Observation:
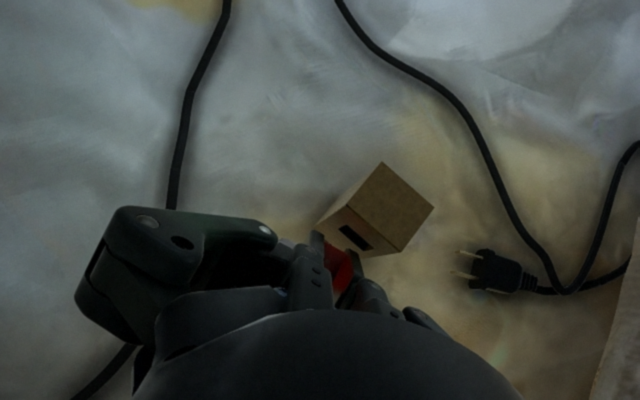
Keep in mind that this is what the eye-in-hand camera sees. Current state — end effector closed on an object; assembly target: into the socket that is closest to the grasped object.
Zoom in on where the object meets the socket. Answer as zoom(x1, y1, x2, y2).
zoom(300, 180, 400, 280)
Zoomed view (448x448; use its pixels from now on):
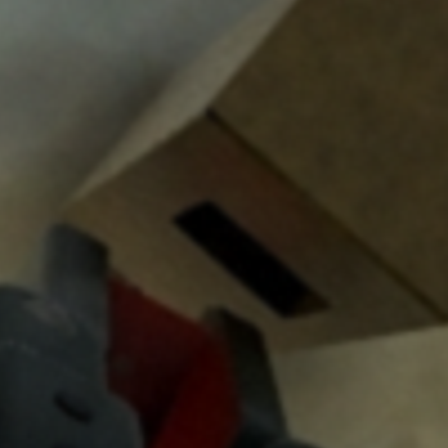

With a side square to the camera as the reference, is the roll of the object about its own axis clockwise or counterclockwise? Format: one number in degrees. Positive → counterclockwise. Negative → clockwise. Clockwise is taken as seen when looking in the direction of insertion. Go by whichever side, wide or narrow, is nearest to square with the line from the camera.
-9

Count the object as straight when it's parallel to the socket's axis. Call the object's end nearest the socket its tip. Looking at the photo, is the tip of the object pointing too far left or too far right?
It's pointing too far left.

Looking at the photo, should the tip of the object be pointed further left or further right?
It should be pointed further right.

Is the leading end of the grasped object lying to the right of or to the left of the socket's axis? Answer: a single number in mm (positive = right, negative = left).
-6.1

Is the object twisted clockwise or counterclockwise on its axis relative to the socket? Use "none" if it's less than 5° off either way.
none

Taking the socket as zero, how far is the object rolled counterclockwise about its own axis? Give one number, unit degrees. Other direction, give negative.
+1

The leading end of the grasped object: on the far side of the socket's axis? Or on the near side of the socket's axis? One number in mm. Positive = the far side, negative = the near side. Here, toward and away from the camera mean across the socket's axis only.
+6.5
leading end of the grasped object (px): (138, 305)
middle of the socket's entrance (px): (247, 261)
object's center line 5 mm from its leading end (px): (118, 346)
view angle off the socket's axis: 75°
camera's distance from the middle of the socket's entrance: 18.5 cm
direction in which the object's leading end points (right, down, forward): [0.45, -0.84, 0.30]
